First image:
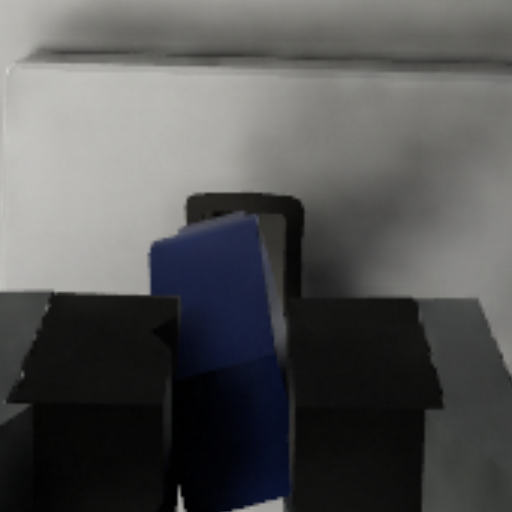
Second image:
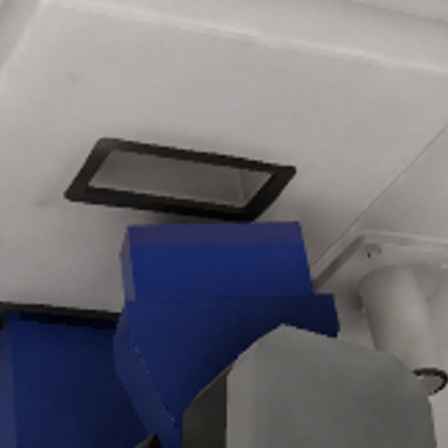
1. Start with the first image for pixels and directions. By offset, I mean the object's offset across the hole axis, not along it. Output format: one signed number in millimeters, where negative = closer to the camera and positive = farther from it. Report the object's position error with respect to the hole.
-2.0
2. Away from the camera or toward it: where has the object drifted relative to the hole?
Toward it
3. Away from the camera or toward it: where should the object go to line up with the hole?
Away from it
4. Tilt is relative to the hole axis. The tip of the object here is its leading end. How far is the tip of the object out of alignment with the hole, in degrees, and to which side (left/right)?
3 degrees, left
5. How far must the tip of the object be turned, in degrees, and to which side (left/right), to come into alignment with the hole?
3 degrees, right
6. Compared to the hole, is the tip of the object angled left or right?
Left.
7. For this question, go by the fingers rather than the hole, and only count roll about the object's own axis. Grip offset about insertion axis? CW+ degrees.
-16°
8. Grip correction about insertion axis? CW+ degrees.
+16°
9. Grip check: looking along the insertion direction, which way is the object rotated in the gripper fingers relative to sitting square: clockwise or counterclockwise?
Counterclockwise
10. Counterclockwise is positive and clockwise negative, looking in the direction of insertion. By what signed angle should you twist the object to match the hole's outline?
-16°
